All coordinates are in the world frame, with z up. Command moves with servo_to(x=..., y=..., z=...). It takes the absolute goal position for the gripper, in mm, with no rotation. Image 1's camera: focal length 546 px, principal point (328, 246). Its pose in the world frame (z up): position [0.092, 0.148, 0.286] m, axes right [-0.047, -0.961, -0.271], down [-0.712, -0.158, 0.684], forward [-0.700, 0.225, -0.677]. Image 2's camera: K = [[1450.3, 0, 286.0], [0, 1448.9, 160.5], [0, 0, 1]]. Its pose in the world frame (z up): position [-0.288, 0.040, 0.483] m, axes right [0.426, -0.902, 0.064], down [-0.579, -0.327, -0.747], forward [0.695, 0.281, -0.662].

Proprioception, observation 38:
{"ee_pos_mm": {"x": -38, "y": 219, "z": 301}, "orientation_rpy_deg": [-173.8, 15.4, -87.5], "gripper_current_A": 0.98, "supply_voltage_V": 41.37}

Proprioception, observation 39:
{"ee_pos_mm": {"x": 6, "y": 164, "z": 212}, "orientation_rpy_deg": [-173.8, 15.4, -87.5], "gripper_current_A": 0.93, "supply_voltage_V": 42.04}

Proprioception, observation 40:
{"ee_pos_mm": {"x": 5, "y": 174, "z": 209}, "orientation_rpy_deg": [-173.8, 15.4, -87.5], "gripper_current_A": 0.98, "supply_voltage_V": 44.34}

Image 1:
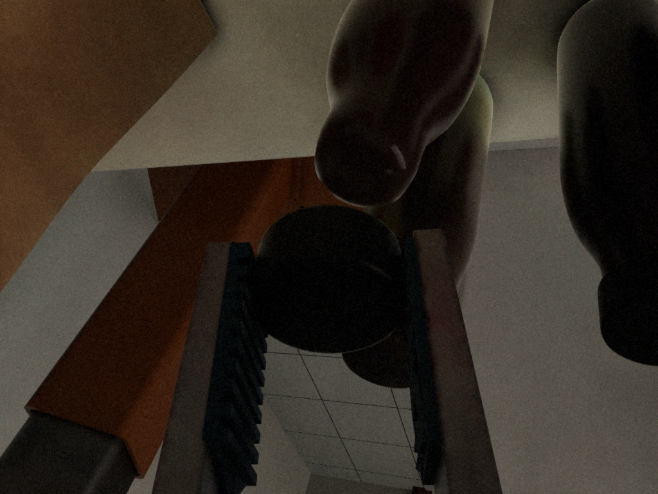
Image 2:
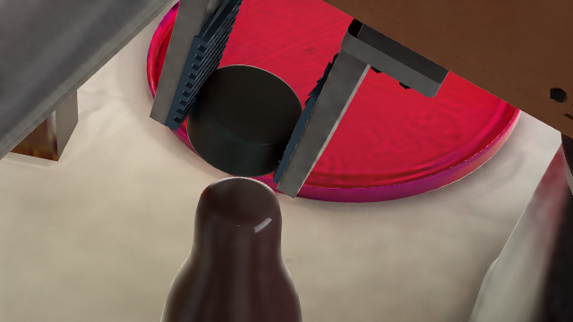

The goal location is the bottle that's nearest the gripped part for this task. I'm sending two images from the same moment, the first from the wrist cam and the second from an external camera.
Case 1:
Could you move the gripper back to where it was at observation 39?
servo_to(x=6, y=164, z=212)

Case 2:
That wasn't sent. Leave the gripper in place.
servo_to(x=5, y=174, z=209)
